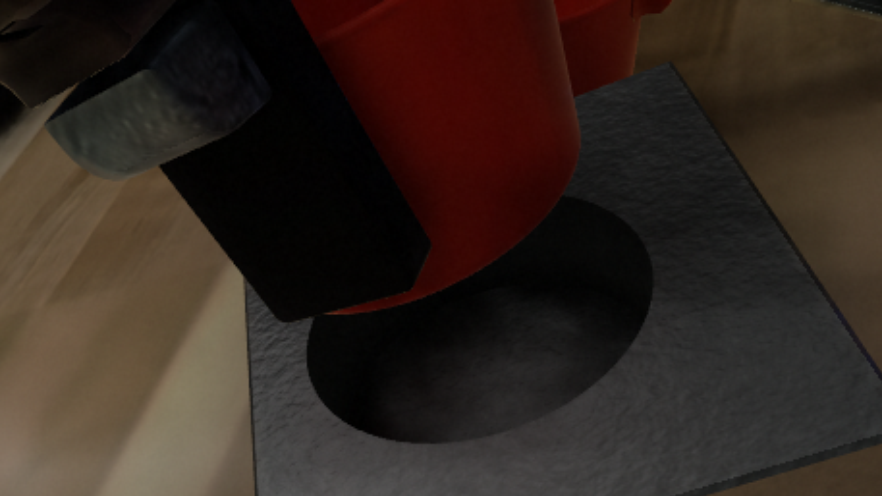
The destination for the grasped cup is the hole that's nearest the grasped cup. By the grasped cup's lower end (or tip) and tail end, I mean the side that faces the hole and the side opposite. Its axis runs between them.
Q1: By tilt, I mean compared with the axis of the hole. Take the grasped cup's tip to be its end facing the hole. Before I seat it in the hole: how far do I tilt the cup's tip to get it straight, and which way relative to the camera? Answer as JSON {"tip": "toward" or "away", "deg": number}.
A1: {"tip": "away", "deg": 5}

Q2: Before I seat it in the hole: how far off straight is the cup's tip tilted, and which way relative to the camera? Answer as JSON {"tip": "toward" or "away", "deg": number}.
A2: {"tip": "toward", "deg": 5}

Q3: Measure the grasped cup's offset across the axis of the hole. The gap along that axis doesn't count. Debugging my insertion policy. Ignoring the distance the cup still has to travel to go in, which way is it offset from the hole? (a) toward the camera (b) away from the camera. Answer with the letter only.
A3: b

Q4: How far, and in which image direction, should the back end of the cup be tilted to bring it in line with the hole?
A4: 3° to the right

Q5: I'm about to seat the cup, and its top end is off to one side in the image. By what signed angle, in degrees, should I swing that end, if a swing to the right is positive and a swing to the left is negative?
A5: 3°

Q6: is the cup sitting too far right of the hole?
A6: no

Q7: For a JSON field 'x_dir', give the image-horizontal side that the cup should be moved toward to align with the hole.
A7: right

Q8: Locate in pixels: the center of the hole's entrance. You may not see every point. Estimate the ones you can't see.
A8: (470, 307)

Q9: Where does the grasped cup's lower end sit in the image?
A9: (413, 208)

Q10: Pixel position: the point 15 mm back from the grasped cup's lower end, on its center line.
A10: (374, 113)

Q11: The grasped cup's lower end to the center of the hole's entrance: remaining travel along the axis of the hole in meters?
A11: 0.0123 m

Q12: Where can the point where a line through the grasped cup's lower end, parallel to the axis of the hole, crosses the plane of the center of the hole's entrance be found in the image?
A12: (435, 274)

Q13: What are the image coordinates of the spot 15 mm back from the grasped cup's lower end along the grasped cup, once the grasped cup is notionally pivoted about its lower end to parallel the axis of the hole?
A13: (381, 114)
